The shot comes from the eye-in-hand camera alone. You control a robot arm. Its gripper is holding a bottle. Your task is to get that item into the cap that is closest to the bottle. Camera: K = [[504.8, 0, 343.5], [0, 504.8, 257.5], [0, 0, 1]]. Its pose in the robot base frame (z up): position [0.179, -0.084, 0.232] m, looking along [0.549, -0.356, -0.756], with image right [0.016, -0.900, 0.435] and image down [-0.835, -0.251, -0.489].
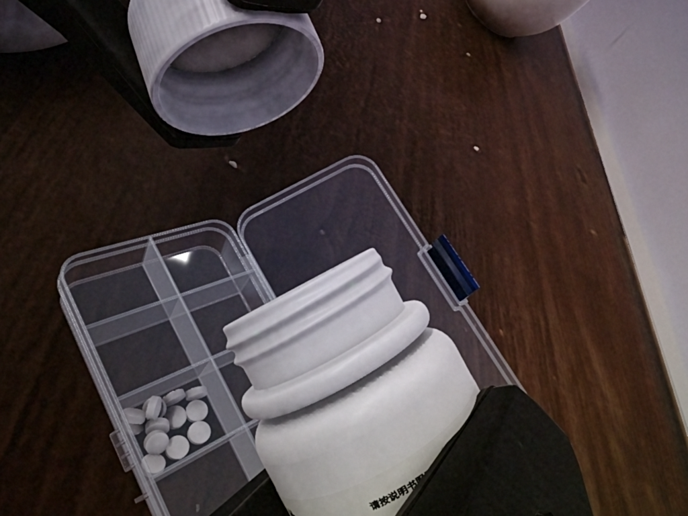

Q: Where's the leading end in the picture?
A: [300, 286]

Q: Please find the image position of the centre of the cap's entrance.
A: [241, 85]

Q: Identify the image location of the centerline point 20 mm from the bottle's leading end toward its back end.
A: [363, 405]

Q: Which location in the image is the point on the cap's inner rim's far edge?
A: [256, 125]

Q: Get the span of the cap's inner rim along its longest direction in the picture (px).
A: 163

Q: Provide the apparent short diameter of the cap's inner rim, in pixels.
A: 99

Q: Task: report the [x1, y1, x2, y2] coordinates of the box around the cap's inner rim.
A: [158, 23, 318, 132]

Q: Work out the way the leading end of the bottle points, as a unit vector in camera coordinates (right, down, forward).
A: [-0.47, -0.88, 0.00]

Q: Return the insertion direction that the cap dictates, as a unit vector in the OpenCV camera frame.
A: [-0.37, -0.90, 0.22]

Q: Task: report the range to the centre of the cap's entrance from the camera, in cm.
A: 9.1 cm

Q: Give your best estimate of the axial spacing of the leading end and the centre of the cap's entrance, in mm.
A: 36

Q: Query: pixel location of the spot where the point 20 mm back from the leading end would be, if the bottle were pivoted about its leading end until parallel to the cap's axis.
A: [350, 418]

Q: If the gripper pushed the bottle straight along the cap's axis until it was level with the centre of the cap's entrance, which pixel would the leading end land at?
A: [224, 84]

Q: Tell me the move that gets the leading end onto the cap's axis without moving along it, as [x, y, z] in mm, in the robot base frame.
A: [1.5, -2.8, 0.0]

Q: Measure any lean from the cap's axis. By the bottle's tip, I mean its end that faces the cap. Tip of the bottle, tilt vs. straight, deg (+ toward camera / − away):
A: 13°

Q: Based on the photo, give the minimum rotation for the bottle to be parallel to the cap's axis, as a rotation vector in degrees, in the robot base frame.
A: [-2, 7, -12]

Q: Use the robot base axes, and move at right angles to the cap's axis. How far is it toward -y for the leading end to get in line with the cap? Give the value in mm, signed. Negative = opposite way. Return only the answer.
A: 3

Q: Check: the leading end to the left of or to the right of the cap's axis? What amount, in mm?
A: 3 mm left

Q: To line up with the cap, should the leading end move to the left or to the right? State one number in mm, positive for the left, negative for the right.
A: -3

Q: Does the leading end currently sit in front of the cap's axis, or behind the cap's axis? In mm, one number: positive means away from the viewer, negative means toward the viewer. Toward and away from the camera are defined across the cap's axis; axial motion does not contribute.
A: -2

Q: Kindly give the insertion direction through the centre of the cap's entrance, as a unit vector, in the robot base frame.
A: [0.87, 0.48, 0.11]
